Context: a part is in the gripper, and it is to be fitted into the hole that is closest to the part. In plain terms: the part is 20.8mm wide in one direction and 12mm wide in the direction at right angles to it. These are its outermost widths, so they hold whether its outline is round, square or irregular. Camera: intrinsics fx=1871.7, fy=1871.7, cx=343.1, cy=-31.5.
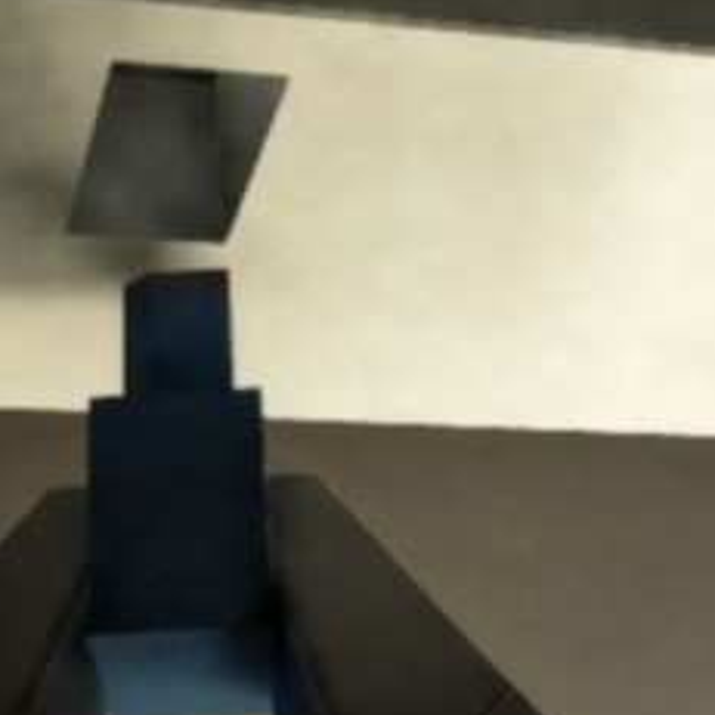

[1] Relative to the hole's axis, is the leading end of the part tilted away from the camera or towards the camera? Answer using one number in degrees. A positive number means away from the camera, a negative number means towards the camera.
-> -4.7

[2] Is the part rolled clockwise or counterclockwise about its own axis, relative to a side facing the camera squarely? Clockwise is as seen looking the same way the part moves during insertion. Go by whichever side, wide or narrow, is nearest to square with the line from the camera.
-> counterclockwise

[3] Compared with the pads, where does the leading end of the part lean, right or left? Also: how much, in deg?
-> left, 0.1 deg

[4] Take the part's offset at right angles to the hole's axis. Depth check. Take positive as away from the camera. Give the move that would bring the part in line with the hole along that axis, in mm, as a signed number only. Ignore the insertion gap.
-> -13

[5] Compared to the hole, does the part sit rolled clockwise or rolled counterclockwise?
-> counterclockwise

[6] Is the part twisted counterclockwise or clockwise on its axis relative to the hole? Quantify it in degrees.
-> counterclockwise, 14.8 deg
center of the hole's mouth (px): (172, 158)
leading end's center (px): (181, 320)
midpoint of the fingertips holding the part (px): (201, 514)
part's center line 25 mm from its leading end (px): (187, 650)
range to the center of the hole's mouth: 14.0 cm
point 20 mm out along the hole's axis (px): (183, 401)
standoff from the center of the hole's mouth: 6 mm
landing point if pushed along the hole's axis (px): (178, 252)
